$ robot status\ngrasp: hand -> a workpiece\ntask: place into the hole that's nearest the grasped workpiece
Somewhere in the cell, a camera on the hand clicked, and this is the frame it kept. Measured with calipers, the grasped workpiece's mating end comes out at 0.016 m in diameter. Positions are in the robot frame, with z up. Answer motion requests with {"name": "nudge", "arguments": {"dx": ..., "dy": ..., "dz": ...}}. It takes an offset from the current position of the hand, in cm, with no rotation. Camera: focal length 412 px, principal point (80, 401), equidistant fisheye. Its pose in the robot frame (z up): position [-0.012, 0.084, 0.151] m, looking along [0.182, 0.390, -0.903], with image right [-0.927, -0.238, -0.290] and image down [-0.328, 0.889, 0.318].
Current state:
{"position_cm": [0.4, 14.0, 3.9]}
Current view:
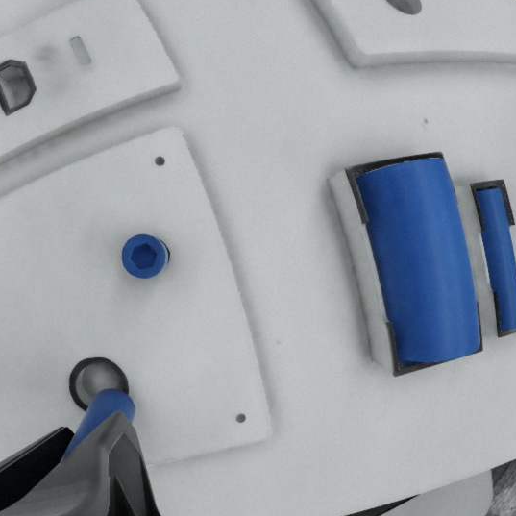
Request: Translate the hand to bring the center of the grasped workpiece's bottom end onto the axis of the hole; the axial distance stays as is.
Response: {"name": "nudge", "arguments": {"dx": 0.7, "dy": -0.5, "dz": 0.0}}
